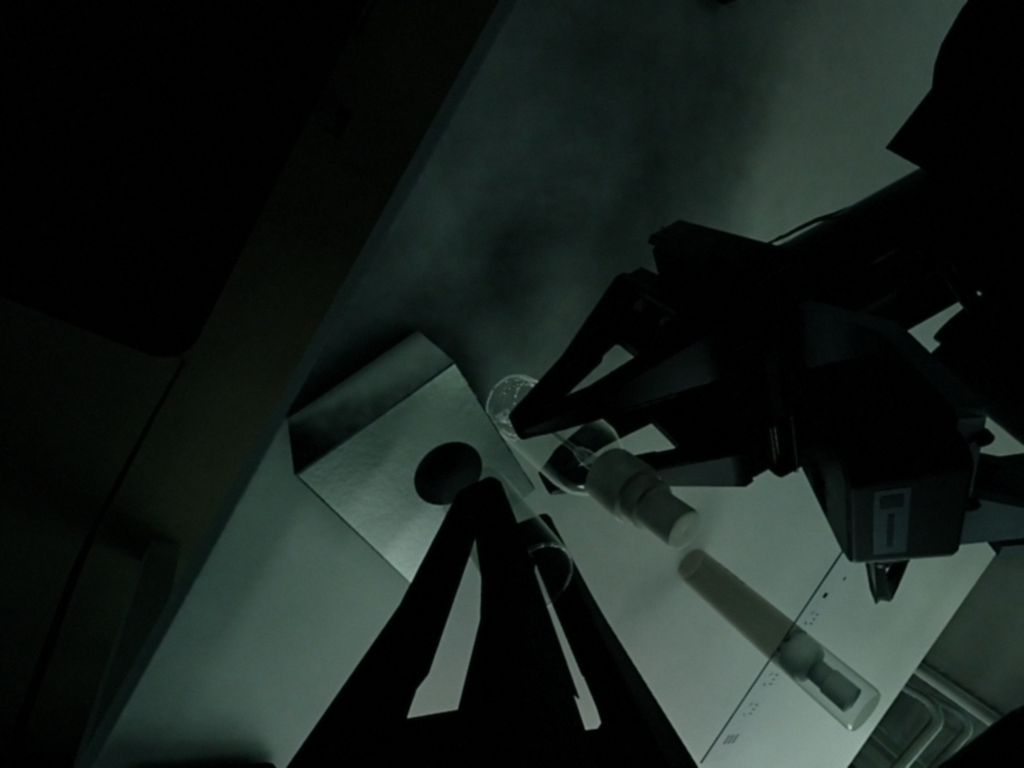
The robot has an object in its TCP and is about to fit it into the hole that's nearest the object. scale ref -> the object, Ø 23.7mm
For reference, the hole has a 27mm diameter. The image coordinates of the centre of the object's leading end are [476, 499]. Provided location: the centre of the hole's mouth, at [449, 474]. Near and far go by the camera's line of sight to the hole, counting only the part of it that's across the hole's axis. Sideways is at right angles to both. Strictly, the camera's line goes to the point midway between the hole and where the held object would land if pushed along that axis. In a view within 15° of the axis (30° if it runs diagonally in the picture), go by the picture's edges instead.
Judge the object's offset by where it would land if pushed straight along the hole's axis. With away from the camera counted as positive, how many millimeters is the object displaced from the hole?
-3 mm

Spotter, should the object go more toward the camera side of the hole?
No

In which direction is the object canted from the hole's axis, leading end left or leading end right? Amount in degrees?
0.0°
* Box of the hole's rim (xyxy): [414, 441, 482, 505]
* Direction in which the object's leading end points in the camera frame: [-0.45, -0.32, 0.84]
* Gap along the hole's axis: 24 mm
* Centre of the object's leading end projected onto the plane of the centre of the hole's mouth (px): [451, 464]
